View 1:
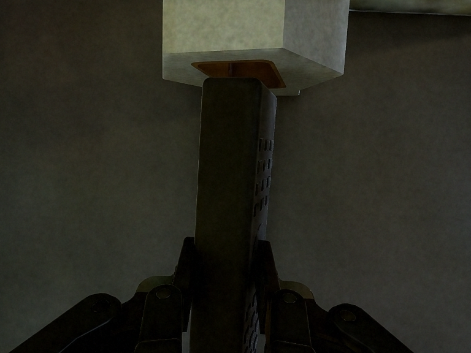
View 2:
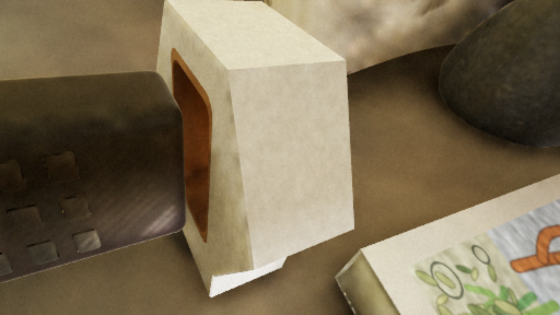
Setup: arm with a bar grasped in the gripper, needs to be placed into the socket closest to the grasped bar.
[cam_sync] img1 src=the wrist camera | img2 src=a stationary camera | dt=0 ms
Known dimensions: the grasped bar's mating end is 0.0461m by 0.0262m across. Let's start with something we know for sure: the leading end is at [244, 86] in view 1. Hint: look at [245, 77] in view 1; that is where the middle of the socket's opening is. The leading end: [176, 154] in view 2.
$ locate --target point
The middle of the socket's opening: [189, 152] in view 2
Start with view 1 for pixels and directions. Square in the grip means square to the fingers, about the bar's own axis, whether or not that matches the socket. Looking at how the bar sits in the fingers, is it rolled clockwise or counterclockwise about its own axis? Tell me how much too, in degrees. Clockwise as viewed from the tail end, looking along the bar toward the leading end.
counterclockwise, 19°
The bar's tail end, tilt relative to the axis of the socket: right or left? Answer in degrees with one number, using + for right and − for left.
-1
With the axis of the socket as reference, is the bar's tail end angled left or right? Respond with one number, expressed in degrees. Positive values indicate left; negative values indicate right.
1
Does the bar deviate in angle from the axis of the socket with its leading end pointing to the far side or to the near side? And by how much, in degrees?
near side, 1°
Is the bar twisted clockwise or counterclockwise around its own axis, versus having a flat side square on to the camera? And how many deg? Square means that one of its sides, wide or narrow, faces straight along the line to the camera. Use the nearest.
counterclockwise, 16°
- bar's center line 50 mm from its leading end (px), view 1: [237, 188]
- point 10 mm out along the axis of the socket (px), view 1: [244, 98]
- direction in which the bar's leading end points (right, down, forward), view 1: [0.07, -0.99, -0.13]
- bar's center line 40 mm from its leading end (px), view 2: [13, 183]
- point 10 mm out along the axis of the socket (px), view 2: [156, 159]
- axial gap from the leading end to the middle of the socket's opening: 4.1 mm
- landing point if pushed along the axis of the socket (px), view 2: [189, 151]
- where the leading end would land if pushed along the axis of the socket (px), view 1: [244, 77]
